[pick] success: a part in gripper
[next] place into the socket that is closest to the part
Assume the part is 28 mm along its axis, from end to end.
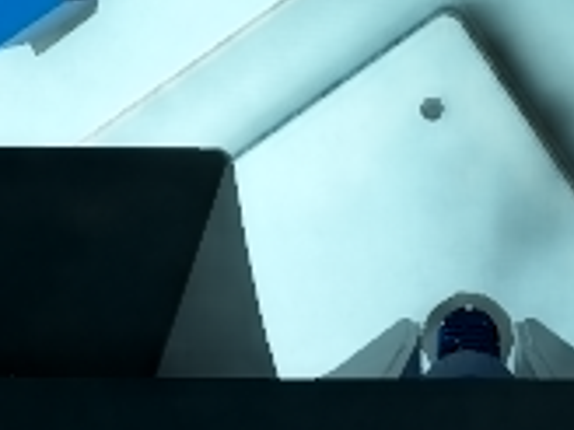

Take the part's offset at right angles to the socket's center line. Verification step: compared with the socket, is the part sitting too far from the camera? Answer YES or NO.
NO

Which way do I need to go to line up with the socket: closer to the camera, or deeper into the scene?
Deeper into the scene.

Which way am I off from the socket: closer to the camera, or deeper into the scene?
Closer to the camera.
